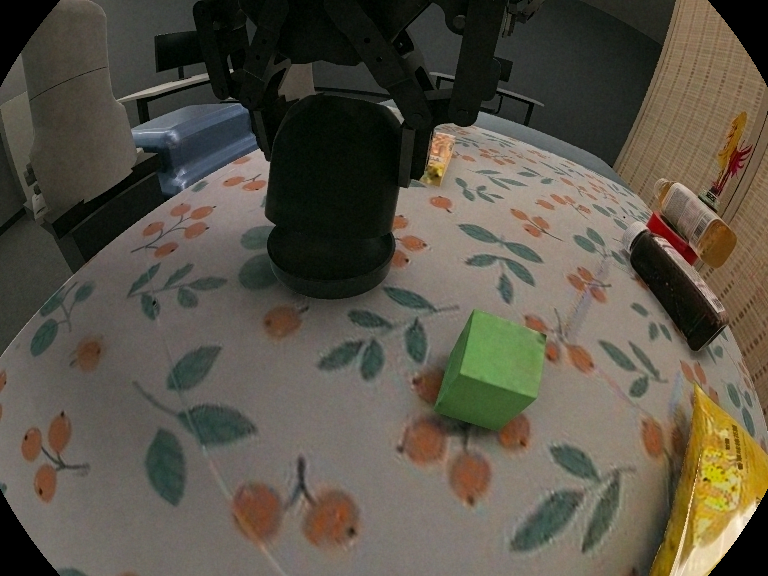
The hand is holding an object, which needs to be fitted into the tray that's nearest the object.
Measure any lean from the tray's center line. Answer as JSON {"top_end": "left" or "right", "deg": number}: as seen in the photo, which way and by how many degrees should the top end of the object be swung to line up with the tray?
{"top_end": "left", "deg": 6.4}
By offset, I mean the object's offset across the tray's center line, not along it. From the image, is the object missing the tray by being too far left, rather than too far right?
Yes
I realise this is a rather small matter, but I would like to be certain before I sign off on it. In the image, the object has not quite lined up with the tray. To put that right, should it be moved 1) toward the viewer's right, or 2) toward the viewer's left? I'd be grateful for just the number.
1
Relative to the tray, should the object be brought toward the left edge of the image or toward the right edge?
It should be brought toward the right edge.
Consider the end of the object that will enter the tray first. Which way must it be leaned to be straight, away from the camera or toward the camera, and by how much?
Away from the camera, 14.7°
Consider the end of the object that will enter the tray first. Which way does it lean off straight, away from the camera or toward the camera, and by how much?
Toward the camera, 14.7°
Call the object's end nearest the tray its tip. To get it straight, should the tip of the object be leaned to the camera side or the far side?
Lean it 14.7° to the far side.
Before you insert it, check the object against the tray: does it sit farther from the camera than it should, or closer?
Closer
